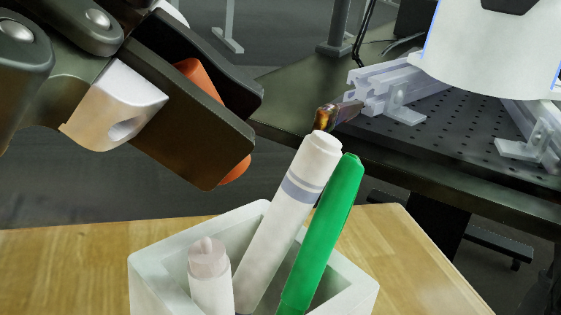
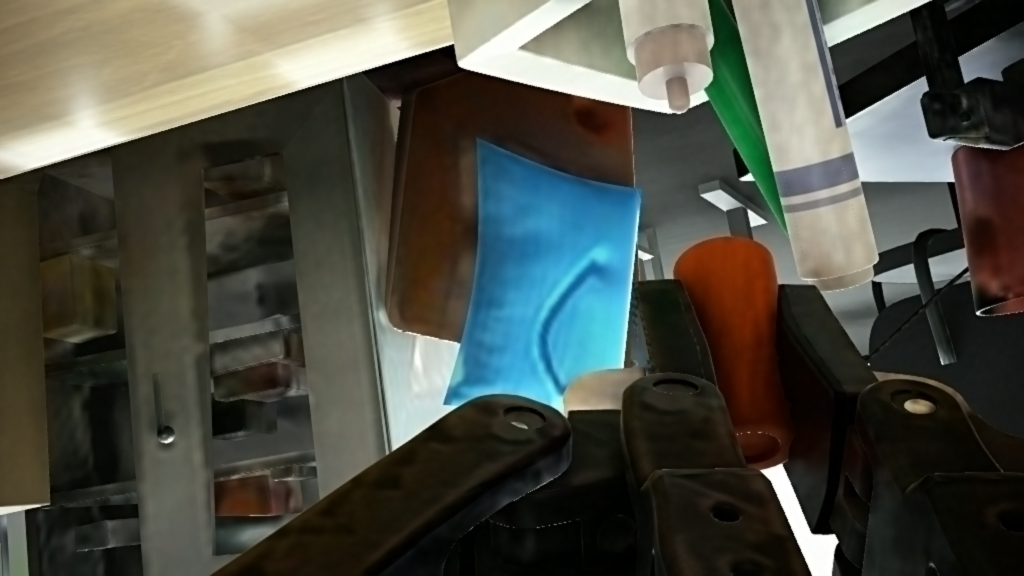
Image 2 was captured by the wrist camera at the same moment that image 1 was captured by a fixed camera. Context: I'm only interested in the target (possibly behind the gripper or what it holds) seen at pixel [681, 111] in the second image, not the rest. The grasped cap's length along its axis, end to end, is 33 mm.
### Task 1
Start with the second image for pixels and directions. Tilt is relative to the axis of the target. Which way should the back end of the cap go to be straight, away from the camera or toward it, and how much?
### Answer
Away from the camera, 28 degrees.

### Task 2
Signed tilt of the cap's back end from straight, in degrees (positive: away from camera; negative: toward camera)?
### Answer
-28°

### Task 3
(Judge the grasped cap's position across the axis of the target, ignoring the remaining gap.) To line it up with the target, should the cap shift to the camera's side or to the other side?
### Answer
the camera's side

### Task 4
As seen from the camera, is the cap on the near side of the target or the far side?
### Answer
far

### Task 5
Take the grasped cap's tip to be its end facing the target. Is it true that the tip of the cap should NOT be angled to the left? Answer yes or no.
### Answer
no

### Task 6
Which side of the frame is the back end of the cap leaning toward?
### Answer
Left
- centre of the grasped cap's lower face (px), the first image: [226, 167]
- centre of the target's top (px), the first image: [206, 238]
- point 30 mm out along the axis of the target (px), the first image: [210, 156]
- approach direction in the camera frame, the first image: [-0.12, 0.87, 0.48]
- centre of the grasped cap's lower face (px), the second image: [723, 268]
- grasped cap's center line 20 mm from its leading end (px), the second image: [738, 372]
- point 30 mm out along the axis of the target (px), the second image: [716, 293]
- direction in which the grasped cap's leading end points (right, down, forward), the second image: [0.01, -0.78, 0.62]
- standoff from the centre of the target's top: 25.3 mm
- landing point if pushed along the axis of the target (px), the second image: [693, 119]
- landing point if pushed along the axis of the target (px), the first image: [221, 234]

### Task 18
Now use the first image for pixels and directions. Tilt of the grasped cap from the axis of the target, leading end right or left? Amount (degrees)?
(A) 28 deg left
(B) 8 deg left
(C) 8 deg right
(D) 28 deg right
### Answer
D

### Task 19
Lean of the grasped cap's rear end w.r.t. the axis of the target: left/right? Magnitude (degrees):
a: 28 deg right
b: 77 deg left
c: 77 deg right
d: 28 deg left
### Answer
d
